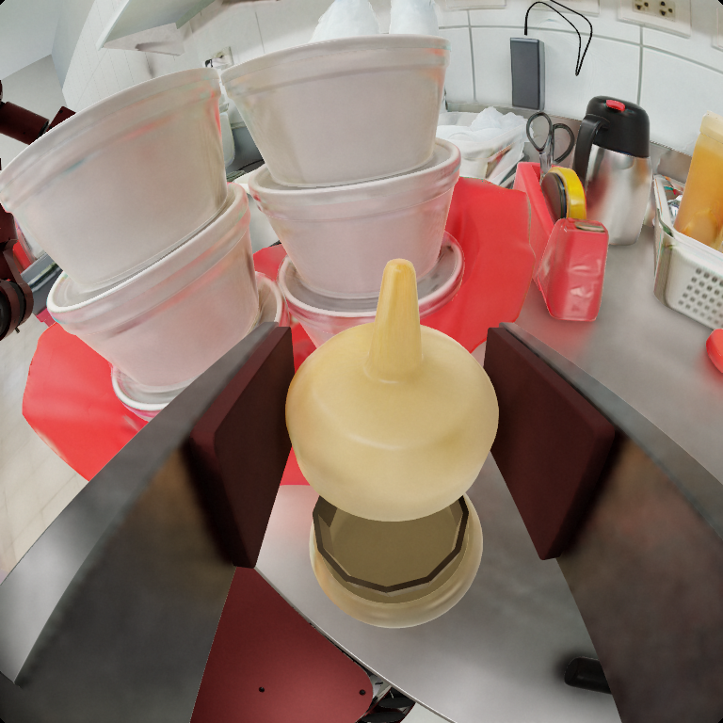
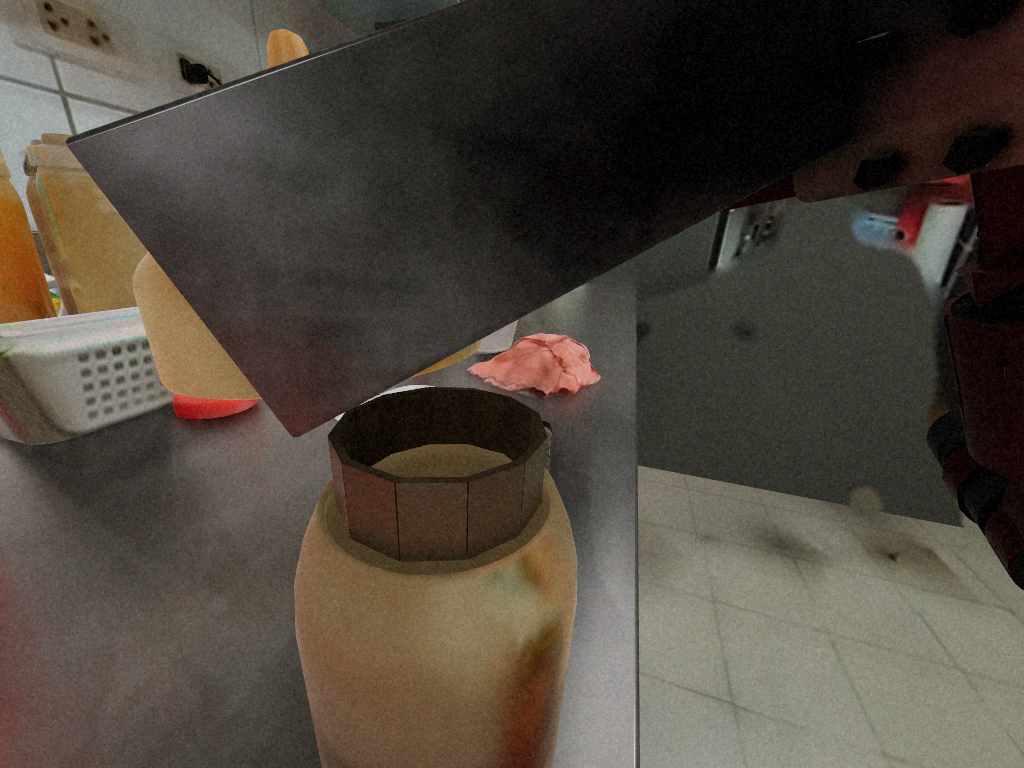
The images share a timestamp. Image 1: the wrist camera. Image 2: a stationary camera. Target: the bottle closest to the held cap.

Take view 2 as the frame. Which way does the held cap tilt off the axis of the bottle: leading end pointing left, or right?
right

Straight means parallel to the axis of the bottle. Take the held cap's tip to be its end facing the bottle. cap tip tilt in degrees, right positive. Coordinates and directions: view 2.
5

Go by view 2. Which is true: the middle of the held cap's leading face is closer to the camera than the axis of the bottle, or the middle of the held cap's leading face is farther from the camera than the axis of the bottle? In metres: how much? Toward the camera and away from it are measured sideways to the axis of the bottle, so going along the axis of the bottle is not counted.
0.000 m

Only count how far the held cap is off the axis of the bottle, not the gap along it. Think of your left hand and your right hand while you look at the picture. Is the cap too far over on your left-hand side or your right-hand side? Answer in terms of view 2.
It's too far over on the left-hand side.

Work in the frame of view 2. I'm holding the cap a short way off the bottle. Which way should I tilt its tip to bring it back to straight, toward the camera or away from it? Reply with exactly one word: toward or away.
away

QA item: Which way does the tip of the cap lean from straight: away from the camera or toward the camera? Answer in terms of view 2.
The tip leans 6° toward the camera.
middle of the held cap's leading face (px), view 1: [390, 433]
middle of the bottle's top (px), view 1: [389, 514]
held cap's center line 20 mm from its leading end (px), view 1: [394, 369]
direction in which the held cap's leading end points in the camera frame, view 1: [0.02, 0.73, 0.68]
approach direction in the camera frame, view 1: [0.14, 0.67, 0.73]
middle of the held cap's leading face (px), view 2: [344, 358]
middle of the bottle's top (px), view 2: [442, 423]
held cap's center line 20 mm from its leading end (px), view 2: [318, 217]
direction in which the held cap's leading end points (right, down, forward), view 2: [0.06, 0.96, 0.28]
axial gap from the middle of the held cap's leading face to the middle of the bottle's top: 0.012 m
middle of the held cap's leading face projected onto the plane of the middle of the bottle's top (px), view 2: [351, 430]
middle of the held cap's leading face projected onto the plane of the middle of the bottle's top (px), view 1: [393, 458]

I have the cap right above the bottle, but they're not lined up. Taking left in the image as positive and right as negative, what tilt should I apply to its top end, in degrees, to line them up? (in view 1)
7°

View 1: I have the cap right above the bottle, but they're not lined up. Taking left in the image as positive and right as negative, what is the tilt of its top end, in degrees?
-7°
